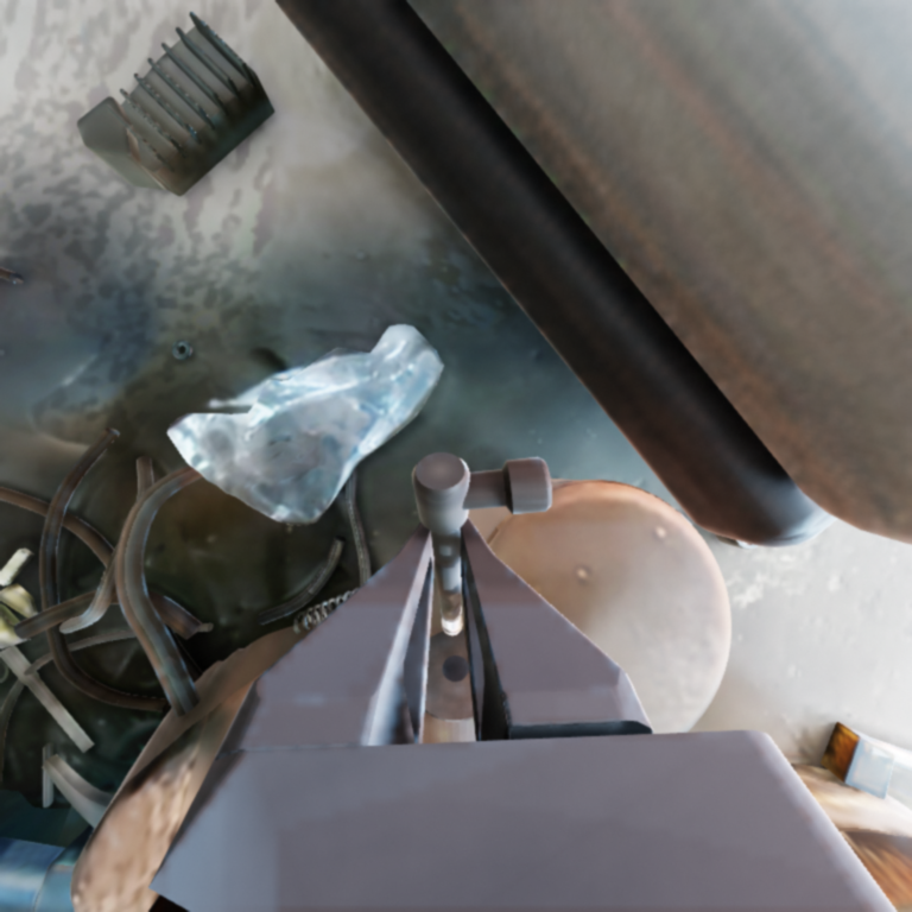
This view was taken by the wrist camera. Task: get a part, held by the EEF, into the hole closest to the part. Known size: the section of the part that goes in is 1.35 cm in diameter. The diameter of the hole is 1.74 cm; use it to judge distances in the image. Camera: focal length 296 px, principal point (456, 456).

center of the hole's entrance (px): (455, 668)
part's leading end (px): (452, 624)
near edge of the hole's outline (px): (456, 681)
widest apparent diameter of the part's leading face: 22 px
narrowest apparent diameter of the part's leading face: 20 px
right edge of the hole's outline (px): (468, 667)
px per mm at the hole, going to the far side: 1.5
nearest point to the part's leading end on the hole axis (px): (453, 634)
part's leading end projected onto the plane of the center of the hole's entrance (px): (453, 657)

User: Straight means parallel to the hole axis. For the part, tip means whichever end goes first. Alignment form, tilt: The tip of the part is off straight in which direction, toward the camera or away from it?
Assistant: The tip is off straight by 29° away from the camera.

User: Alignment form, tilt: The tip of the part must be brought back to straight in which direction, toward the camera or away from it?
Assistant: The tip must be brought back 29° toward the camera.

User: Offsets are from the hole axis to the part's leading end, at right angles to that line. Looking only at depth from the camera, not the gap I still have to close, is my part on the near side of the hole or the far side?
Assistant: It's on the far side.

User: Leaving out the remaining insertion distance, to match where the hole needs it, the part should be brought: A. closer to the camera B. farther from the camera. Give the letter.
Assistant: A
